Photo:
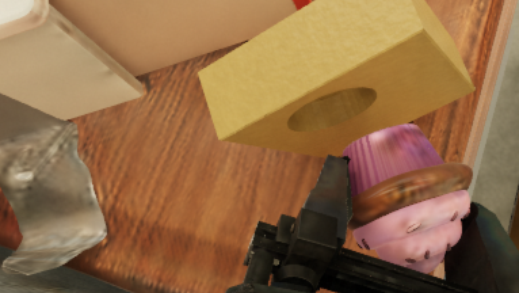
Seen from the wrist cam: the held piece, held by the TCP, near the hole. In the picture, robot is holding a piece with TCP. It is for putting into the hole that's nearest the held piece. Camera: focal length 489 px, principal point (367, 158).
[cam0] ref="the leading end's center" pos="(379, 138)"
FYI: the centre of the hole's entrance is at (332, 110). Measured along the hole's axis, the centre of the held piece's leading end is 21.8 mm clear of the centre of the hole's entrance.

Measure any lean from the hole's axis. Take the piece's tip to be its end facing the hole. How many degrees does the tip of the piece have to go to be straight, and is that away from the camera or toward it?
2°, away from the camera

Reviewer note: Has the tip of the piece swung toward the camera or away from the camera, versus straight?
The tip has swung 2° toward the camera.

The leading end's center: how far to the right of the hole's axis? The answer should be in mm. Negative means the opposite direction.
+13.6

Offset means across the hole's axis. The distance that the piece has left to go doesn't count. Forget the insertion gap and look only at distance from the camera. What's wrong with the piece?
Too close to the camera.
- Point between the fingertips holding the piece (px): (399, 195)
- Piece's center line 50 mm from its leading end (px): (425, 265)
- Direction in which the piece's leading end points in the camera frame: [-0.33, -0.93, 0.18]
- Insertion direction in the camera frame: [-0.35, -0.91, 0.22]
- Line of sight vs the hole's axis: 71°
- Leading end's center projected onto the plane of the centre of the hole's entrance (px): (360, 88)
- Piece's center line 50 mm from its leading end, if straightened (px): (428, 264)
